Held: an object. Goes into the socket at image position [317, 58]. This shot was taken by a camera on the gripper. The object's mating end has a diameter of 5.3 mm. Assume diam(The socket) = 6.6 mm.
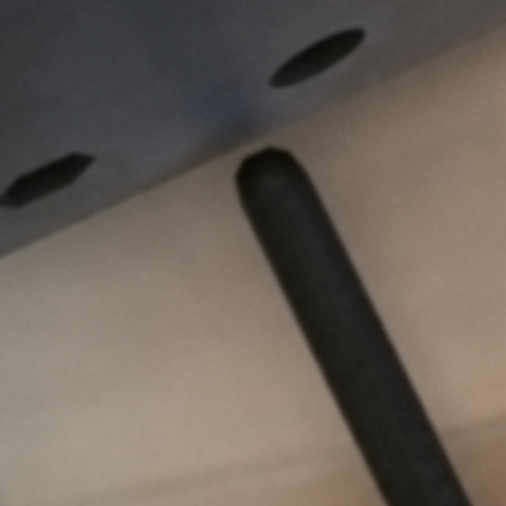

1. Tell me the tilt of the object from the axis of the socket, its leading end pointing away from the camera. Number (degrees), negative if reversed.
-15

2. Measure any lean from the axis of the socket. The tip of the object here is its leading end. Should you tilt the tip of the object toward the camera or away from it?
away

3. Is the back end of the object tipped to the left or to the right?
left

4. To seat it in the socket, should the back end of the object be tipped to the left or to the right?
right

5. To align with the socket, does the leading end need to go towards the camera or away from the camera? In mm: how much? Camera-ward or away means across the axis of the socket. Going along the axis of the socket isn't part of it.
6.2 mm towards

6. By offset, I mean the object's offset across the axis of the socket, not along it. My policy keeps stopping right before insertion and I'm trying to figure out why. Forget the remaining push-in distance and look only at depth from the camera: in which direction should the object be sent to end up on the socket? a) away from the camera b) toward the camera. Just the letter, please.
b

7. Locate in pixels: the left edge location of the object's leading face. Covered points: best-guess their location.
(224, 167)

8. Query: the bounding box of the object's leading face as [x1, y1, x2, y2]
[224, 137, 286, 167]

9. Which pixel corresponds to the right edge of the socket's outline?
(366, 31)

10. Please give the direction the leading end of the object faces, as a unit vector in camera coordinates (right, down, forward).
[-0.41, -0.88, -0.24]

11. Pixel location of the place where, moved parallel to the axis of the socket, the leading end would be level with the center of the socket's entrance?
(243, 130)

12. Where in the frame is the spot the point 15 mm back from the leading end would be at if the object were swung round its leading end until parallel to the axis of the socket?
(373, 357)
